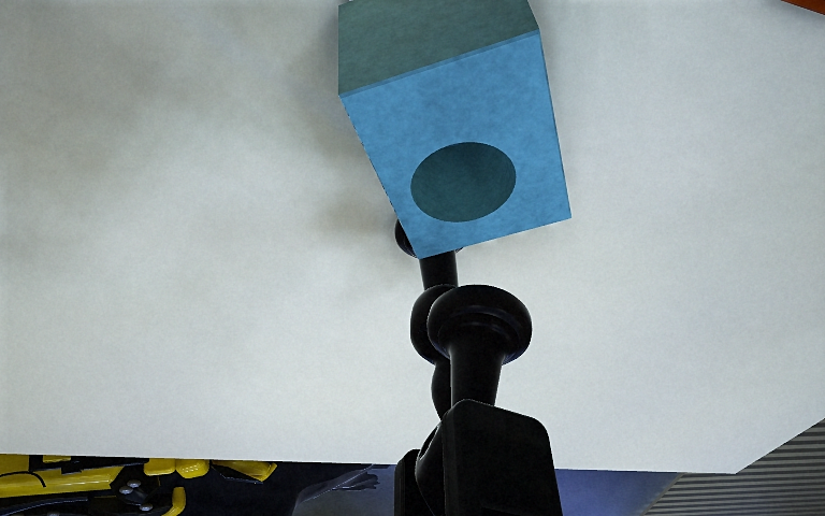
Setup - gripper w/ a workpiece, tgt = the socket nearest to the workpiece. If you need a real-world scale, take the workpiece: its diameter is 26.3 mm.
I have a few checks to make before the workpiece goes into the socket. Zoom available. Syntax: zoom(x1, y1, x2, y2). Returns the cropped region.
zoom(230, 30, 680, 480)
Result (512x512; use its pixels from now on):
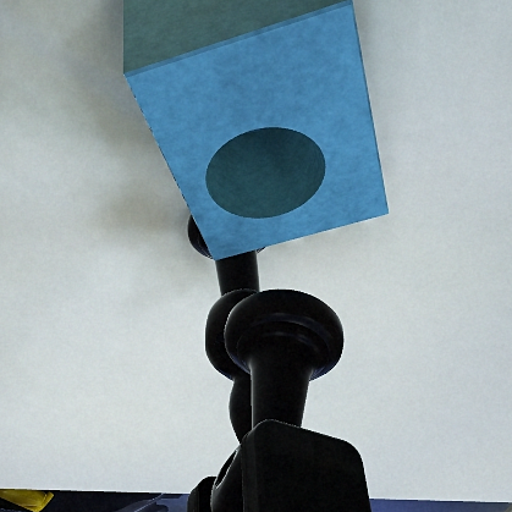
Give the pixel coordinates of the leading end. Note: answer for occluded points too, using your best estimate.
(284, 328)
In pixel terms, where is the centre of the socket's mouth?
(265, 175)
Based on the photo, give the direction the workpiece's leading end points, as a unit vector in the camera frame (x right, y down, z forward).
[0.14, -0.67, 0.73]
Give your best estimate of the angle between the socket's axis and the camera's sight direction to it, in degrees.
43
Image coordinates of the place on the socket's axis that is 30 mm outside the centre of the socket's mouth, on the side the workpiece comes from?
(284, 273)
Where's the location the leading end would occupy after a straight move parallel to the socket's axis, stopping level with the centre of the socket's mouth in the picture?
(265, 227)
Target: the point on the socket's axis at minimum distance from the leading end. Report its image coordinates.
(286, 278)
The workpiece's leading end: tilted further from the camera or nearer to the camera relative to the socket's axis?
Further
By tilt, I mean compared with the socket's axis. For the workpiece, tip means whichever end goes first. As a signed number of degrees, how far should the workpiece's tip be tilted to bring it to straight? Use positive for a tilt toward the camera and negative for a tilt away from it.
+9°
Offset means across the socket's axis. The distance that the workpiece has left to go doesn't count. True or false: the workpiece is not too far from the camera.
False
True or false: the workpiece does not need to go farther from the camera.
True
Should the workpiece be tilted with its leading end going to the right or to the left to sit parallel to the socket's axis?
Left
